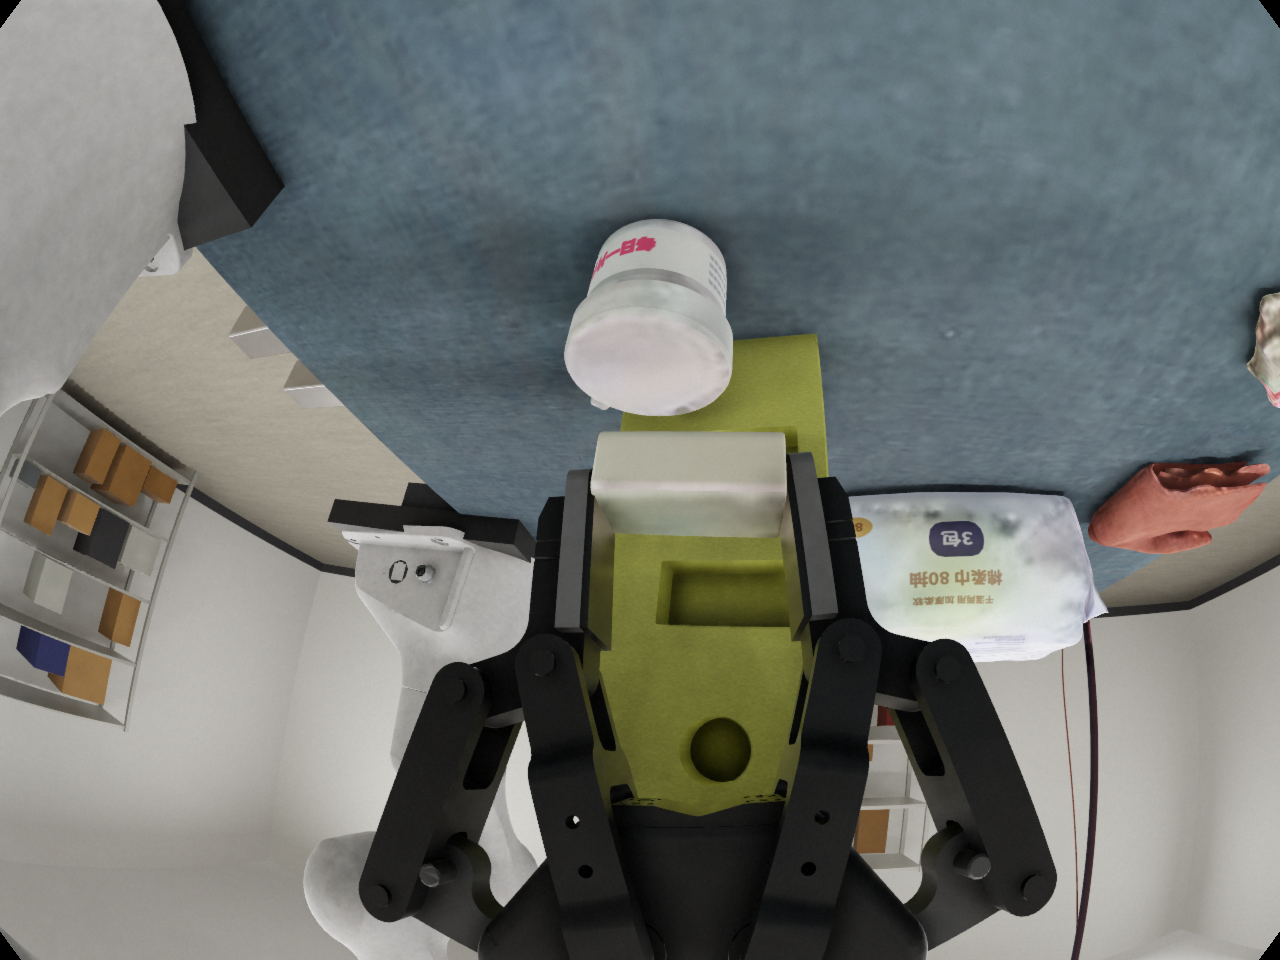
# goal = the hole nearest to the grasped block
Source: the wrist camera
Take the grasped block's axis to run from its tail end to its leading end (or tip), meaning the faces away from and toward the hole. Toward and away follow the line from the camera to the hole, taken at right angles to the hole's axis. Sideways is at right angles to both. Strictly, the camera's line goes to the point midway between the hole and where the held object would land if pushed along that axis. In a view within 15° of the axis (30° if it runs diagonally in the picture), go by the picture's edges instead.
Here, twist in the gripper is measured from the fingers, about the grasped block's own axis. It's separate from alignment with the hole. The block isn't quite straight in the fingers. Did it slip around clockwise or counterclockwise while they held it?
It slipped around clockwise, 6 degrees.

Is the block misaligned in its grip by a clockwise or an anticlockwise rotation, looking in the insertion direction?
Clockwise

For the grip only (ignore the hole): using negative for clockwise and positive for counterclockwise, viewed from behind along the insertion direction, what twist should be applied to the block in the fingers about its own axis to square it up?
6°

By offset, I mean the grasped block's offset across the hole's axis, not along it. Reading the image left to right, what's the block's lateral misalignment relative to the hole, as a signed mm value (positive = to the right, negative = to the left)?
+4.5 mm

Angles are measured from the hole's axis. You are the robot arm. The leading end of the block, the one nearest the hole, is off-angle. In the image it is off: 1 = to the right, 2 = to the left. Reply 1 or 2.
2

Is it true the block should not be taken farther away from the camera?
Yes

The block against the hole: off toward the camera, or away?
away

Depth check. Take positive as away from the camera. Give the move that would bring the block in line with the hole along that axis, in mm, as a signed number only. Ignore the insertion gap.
-7.3
